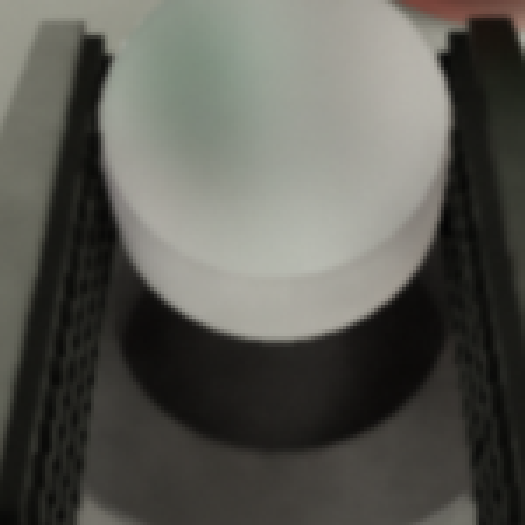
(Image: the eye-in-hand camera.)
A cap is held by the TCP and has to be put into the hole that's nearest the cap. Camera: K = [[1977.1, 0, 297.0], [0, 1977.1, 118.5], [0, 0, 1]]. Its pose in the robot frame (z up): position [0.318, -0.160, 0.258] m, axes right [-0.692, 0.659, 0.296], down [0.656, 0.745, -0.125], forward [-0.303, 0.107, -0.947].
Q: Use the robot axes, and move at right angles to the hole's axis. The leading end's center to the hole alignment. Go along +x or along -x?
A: +x
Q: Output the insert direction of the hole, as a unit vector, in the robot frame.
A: [0.13, 0.54, -0.83]
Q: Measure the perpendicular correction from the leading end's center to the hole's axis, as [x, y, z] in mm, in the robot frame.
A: [1.3, 1.1, 0.9]
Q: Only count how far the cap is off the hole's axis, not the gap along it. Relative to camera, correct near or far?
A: Near
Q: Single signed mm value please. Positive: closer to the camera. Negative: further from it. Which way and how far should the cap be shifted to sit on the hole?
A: 1.9
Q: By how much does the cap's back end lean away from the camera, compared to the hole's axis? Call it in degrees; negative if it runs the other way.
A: -12
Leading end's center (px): (277, 190)
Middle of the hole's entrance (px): (282, 298)
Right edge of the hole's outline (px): (451, 290)
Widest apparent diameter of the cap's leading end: 323 px
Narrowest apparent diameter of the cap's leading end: 297 px
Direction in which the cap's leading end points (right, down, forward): [0.00, 0.42, 0.91]
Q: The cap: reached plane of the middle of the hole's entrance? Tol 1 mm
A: No
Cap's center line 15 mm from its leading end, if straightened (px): (274, 101)
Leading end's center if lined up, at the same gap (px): (278, 206)
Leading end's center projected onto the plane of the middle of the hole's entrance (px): (281, 283)
